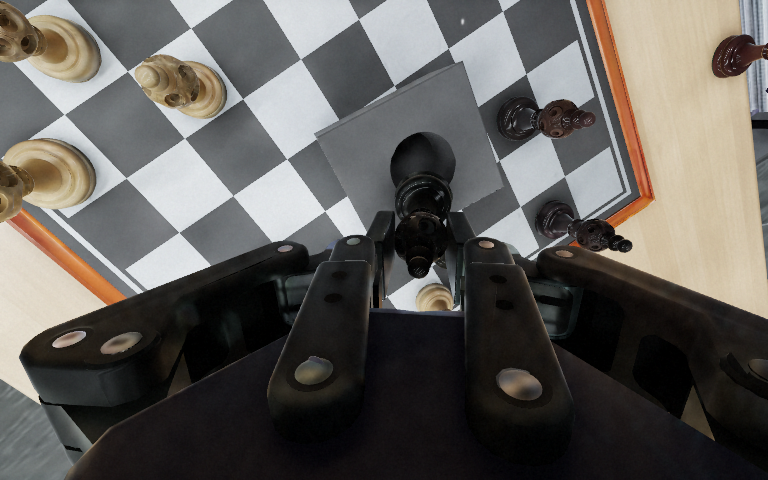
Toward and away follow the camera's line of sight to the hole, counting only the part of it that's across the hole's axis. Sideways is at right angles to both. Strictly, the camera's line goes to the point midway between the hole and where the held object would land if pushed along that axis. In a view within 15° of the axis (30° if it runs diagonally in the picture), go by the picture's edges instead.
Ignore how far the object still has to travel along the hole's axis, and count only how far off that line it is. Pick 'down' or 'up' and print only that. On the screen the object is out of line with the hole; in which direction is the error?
down
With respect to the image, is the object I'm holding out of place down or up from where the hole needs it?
down
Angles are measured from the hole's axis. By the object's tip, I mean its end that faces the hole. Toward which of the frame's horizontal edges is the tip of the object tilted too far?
Toward the top edge
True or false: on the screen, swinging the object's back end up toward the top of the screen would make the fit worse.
False
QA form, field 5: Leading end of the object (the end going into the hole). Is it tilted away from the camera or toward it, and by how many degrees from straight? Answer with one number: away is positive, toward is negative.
12°
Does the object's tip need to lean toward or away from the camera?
It needs to lean toward the camera.
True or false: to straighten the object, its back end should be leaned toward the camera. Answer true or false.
false
